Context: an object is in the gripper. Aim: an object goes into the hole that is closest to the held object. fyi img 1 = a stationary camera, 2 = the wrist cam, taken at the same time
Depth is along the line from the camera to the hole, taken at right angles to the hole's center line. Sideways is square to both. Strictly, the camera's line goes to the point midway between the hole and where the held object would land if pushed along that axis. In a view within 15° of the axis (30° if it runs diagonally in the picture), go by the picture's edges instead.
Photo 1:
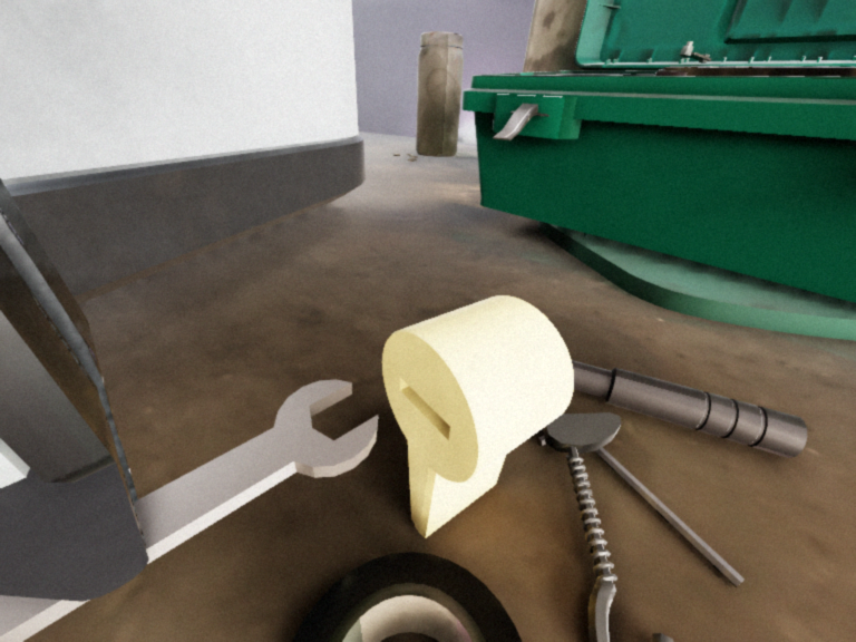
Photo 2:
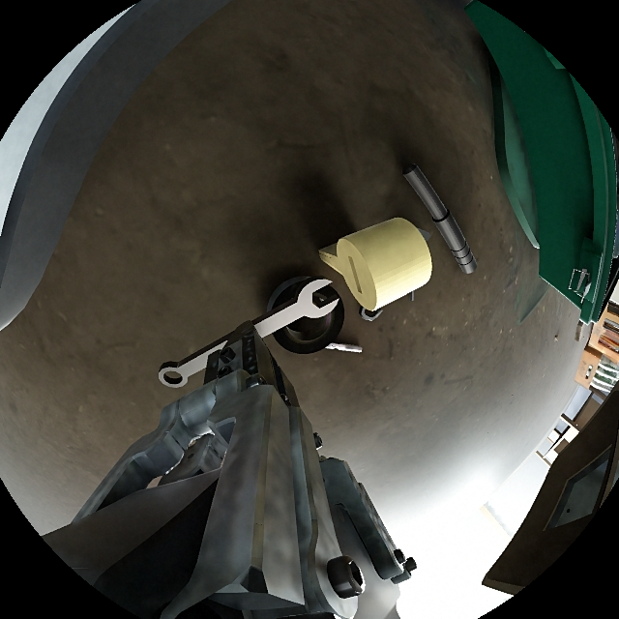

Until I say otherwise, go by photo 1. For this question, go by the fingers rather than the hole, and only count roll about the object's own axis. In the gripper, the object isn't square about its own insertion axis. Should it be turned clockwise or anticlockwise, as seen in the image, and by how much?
anticlockwise, 10°
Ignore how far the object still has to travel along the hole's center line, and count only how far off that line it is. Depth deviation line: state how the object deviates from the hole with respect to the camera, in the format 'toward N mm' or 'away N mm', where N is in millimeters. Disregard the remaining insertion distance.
toward 5.0 mm
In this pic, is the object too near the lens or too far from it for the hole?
Too near
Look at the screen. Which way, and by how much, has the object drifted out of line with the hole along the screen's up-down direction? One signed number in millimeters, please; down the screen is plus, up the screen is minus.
-7.1 mm
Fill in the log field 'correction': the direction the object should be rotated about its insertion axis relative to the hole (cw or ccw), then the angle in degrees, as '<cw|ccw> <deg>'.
ccw 11
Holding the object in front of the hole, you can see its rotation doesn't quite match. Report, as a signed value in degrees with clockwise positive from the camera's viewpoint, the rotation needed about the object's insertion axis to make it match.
-11 degrees
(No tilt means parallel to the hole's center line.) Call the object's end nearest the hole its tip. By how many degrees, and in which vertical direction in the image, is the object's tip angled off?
5° up
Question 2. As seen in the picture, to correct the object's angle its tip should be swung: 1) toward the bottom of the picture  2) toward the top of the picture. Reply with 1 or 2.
1
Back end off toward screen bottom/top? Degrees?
Toward screen bottom, 5°
